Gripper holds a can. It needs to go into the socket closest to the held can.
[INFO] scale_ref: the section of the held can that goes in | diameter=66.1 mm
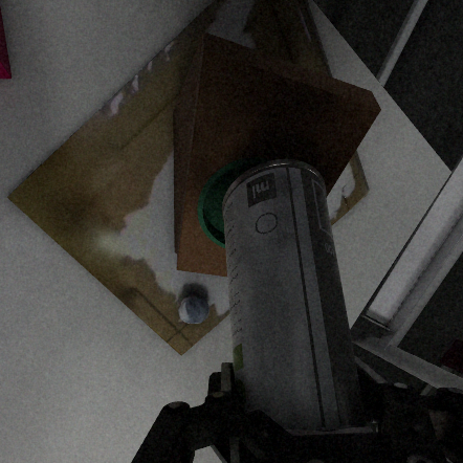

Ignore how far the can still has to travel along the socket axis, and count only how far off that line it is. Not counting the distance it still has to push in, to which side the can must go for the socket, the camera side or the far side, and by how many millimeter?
To the far side, 13.1 mm.

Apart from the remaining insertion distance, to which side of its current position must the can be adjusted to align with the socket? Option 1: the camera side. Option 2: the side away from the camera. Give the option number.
2

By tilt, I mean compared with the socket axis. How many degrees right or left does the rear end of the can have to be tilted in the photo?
2° right.

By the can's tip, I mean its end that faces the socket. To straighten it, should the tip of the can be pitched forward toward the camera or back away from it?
The tip should be pitched back away from the camera.

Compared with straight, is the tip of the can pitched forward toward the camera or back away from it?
The tip is pitched forward toward the camera.

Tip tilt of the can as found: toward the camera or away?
As found, the tip is tilted 10° toward the camera.

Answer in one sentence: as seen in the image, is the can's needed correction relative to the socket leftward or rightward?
Its needed correction is leftward.
